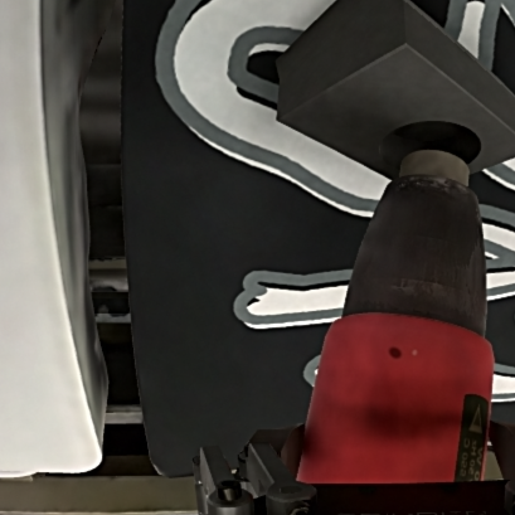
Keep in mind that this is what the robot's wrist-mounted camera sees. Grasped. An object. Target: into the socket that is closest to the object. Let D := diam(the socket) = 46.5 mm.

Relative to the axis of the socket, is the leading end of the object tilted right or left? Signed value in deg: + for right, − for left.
10

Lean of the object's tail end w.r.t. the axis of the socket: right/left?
Left

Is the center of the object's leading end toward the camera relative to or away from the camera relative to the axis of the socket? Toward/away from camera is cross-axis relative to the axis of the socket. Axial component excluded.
Away

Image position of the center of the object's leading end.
(435, 167)

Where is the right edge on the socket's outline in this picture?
(481, 147)

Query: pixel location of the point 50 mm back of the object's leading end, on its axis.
(421, 266)

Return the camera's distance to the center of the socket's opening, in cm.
26.8 cm

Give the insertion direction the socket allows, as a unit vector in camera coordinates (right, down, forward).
[-0.01, -0.96, 0.28]

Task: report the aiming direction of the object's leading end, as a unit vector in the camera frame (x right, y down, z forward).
[0.16, -0.95, 0.27]

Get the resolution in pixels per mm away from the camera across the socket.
1.1

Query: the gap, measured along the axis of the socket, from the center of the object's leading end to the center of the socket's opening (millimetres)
4 mm

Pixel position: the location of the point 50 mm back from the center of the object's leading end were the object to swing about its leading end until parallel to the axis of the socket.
(440, 267)

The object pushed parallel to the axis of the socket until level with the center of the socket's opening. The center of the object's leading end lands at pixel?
(434, 160)
